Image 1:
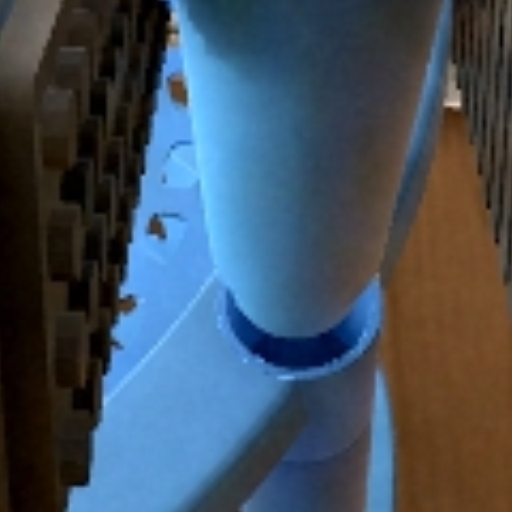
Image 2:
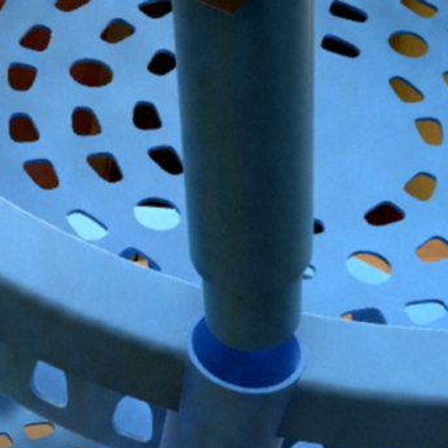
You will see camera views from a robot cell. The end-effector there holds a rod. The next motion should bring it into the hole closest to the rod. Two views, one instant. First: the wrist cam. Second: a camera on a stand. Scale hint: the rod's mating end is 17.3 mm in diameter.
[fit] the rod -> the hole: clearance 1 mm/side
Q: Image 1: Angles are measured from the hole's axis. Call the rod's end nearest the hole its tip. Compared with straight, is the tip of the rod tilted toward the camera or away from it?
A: The tip is tilted 13° away from the camera.
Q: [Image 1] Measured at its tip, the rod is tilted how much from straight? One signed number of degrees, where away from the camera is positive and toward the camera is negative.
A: +13°
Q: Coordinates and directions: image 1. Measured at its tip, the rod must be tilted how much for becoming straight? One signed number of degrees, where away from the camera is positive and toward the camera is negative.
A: -13°
